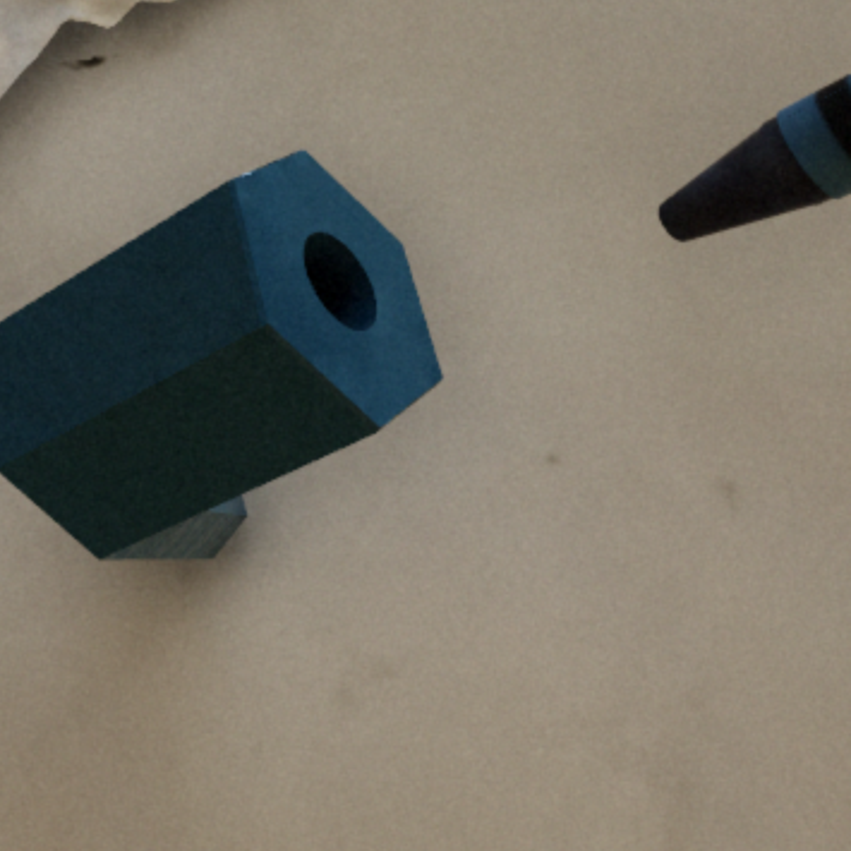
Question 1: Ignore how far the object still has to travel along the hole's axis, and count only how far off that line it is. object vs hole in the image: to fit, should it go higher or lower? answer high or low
high

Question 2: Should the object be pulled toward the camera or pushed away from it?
pulled

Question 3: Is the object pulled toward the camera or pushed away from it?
pushed

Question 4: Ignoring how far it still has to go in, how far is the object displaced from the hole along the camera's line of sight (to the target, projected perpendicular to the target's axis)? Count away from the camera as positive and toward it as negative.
+0.8 mm
